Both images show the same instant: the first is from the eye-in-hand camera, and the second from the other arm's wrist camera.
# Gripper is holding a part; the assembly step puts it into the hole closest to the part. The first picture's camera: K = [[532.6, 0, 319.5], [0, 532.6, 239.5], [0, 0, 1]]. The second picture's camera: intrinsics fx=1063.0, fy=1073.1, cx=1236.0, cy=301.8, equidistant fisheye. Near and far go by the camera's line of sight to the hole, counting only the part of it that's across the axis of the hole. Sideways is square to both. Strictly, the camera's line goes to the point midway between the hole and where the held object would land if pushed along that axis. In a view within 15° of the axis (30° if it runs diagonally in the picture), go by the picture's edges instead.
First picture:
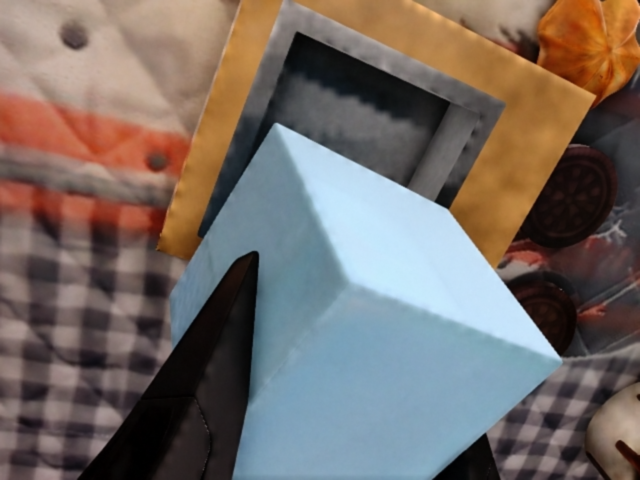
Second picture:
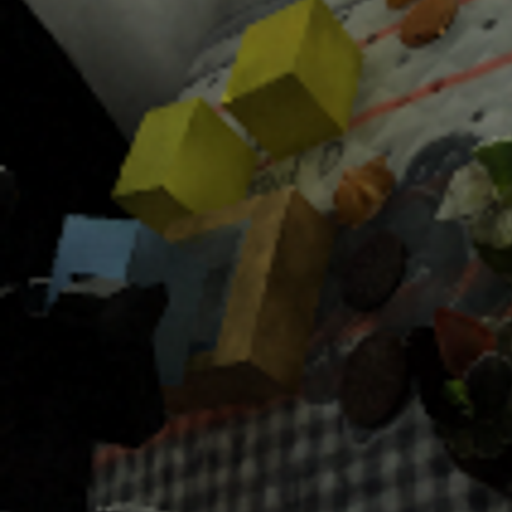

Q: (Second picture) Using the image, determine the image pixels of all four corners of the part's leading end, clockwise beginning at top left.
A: [133, 260], [208, 266], [182, 388], [107, 376]
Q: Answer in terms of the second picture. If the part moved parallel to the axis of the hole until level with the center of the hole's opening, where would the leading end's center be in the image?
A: [175, 335]
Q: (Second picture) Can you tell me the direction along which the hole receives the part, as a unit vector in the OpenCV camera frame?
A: [-0.04, 0.46, 0.89]
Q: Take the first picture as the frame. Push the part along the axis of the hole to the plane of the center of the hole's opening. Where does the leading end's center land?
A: [303, 231]
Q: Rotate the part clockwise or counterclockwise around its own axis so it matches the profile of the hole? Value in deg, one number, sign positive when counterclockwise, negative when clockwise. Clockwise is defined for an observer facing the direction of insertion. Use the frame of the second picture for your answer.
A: +7.6
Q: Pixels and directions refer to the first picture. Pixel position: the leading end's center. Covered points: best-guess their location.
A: [310, 250]
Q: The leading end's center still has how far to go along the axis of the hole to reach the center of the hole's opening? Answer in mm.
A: 15 mm
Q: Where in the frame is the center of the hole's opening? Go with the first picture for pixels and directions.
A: [350, 169]
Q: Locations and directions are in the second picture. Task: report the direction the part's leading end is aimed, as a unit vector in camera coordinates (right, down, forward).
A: [-0.25, 0.31, 0.92]
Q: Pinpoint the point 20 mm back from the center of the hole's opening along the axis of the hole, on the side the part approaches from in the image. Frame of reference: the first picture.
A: [366, 189]
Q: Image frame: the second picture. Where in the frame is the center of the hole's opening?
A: [192, 291]
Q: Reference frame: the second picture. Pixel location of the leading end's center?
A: [156, 321]
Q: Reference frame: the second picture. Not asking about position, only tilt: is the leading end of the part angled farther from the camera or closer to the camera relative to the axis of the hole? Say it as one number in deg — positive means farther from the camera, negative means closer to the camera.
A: +14.1
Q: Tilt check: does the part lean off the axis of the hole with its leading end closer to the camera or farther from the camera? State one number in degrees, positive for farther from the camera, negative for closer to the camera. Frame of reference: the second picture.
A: +14.1
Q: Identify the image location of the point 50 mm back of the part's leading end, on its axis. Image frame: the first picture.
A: [362, 387]
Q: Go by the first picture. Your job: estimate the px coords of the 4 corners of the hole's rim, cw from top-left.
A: [297, 28], [480, 114], [393, 282], [221, 224]
